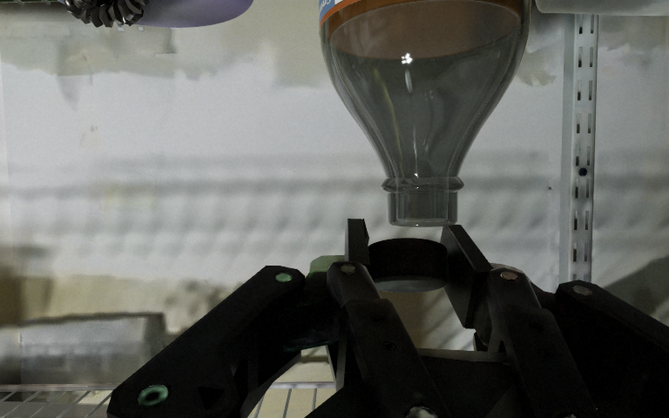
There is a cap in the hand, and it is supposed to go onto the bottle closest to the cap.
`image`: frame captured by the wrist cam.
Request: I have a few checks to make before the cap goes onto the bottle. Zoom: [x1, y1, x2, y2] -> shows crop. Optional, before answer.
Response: [330, 130, 490, 290]
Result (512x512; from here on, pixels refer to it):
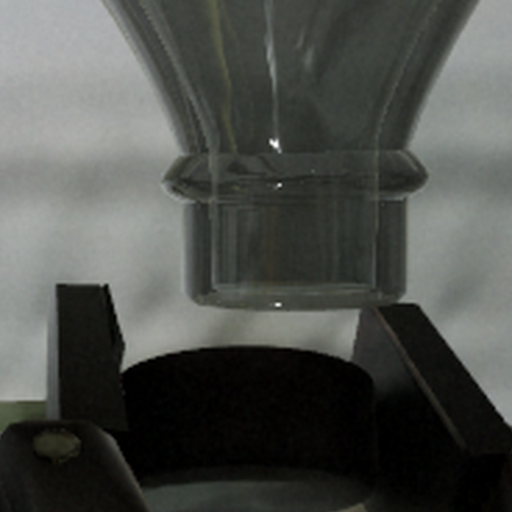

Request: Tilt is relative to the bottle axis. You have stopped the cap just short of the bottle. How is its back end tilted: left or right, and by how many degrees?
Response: Right, 2.1°

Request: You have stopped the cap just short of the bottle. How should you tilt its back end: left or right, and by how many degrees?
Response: Left, 2.1°

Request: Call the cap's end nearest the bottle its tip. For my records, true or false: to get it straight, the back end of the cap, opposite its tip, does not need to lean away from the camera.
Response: False

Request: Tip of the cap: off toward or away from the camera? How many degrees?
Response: Away, 27.0°

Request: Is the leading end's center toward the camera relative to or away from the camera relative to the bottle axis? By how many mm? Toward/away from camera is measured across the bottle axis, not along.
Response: Can't tell exactly from this view: somewhere between 3.0 mm away and 16.0 mm away. I'd look again from closer, or from another side.

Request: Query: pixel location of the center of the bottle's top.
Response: (292, 300)

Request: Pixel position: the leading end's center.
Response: (241, 387)

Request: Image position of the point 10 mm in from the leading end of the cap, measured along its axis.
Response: (243, 471)

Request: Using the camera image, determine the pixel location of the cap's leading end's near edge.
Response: (236, 344)

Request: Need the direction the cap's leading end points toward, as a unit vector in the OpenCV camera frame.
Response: [0.04, -0.92, 0.39]

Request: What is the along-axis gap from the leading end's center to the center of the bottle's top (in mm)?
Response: 10.7

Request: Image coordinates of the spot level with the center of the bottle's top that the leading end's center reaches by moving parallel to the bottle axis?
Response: (241, 295)

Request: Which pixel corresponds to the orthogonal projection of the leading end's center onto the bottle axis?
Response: (291, 396)
